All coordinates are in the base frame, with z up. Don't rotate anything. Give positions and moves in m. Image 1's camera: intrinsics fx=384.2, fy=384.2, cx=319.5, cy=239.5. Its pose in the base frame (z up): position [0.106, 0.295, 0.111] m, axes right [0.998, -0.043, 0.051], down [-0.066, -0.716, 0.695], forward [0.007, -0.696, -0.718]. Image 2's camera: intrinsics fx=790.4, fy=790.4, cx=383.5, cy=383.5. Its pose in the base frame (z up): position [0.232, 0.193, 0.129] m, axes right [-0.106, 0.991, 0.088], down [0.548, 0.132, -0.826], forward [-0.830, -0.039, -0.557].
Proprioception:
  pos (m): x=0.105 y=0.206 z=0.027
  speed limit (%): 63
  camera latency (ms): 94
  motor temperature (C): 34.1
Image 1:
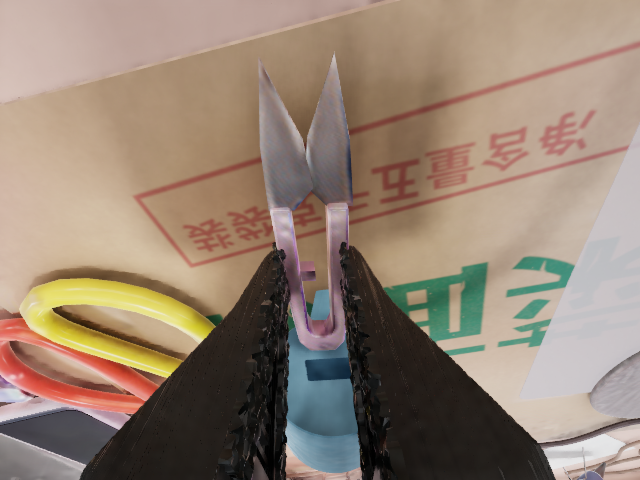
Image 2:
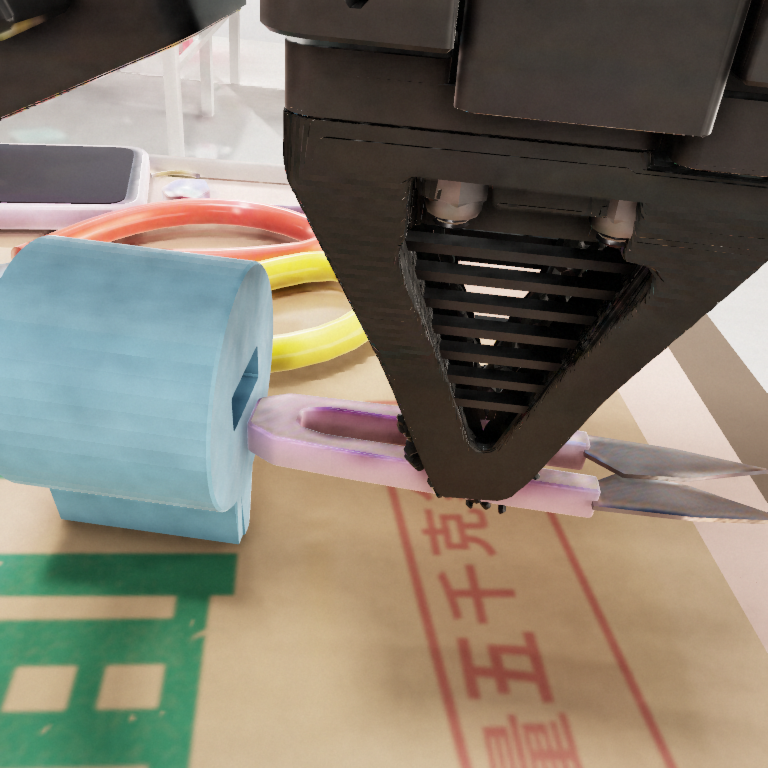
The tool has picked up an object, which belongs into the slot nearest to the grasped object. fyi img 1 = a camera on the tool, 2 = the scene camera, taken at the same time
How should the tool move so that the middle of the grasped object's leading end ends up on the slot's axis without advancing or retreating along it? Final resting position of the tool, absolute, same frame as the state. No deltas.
x=0.108 y=0.206 z=0.038

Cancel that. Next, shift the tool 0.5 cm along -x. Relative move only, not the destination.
x=-0.005 y=0.000 z=0.000
